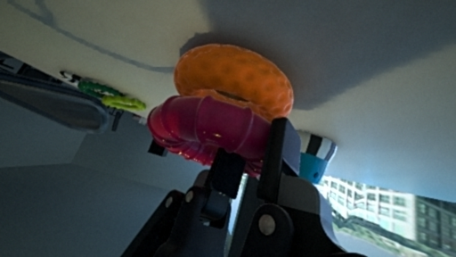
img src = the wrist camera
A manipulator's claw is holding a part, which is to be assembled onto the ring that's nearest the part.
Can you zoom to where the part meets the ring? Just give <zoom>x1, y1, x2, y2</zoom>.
<zoom>110, 40, 280, 210</zoom>
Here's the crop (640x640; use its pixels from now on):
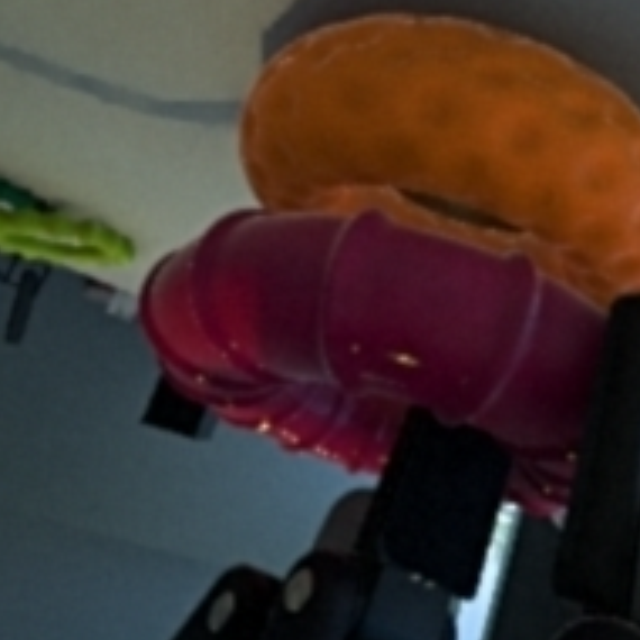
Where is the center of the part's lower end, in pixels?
(426, 338)
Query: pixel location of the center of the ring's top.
(441, 268)
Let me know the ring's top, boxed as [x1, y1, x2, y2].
[260, 157, 634, 335]
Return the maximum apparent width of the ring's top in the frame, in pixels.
393 px
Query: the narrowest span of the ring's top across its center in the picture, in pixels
137 px
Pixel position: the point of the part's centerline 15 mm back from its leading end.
(404, 407)
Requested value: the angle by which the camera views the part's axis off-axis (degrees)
66°
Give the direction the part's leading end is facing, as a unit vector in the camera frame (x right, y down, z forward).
[0.25, -0.87, 0.42]
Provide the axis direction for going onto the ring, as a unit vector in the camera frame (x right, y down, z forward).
[0.29, -0.93, 0.22]
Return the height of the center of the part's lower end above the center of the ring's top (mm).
14 mm
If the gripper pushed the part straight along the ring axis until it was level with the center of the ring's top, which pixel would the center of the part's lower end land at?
(446, 274)
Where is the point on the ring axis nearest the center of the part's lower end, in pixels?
(420, 333)
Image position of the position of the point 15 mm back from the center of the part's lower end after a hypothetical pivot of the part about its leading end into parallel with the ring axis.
(403, 410)
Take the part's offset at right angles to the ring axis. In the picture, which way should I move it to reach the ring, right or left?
left
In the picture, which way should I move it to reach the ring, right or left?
left
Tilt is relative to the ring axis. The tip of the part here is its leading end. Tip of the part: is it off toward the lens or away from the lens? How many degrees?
Away from the lens, 12°
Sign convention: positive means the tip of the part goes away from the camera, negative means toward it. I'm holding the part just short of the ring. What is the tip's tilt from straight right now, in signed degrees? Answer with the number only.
12
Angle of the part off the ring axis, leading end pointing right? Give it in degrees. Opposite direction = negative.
0
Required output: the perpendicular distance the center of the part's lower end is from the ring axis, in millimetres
3 mm
